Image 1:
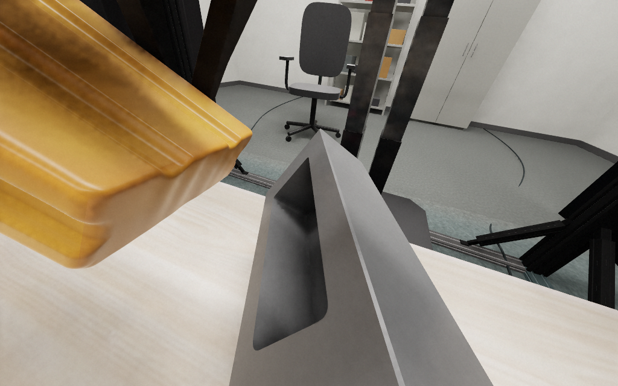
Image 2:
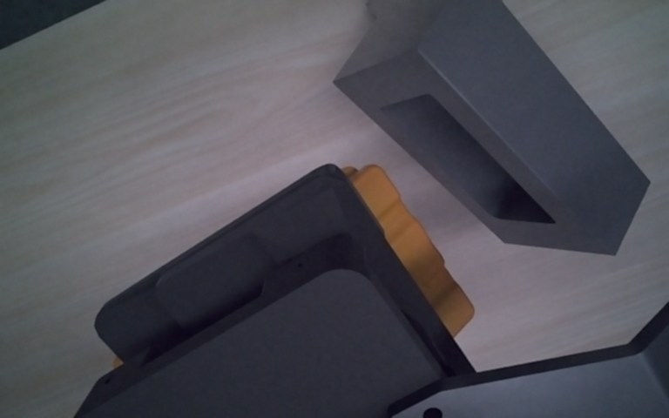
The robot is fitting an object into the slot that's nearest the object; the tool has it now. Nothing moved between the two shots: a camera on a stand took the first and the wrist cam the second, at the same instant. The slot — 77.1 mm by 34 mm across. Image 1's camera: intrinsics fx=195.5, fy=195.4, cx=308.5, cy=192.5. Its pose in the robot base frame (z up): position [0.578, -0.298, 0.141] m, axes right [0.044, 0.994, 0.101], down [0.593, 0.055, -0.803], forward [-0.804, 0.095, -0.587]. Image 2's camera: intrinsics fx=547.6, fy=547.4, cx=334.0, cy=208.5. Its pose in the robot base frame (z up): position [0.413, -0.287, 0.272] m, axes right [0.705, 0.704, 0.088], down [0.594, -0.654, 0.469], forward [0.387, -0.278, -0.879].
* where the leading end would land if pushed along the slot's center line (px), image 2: (458, 159)
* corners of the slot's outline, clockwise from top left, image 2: (377, 107), (430, 93), (558, 224), (495, 220)
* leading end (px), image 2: (412, 236)
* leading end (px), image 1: (200, 181)
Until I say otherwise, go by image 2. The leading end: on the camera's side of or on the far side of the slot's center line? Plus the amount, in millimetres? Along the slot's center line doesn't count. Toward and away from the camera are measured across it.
camera's side, 0.5 mm
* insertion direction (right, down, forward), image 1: [0.77, 0.48, 0.41]
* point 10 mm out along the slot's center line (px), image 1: (266, 217)
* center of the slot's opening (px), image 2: (467, 165)
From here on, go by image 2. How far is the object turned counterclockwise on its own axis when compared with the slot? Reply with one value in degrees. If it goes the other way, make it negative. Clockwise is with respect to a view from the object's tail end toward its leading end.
1.3
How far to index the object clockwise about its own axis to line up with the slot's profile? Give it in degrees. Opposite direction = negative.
1.3
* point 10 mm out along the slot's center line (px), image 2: (455, 186)
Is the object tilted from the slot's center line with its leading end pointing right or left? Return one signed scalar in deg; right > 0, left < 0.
15.0
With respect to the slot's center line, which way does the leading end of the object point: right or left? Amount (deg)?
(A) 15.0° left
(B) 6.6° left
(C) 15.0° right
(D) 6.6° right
C
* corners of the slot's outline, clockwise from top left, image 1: (308, 156), (329, 315), (250, 359), (273, 197)
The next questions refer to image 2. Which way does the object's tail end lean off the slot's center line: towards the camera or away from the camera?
towards
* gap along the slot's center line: 36.3 mm
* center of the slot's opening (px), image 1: (287, 227)
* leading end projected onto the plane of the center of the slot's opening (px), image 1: (285, 223)
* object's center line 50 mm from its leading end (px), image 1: (59, 86)
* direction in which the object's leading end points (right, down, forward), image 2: [0.73, -0.62, 0.29]
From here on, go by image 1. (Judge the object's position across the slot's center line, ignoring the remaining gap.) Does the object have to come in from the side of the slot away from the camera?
Yes
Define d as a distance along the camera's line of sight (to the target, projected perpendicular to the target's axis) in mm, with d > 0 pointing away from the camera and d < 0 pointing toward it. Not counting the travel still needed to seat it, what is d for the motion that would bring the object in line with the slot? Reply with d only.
-4.1
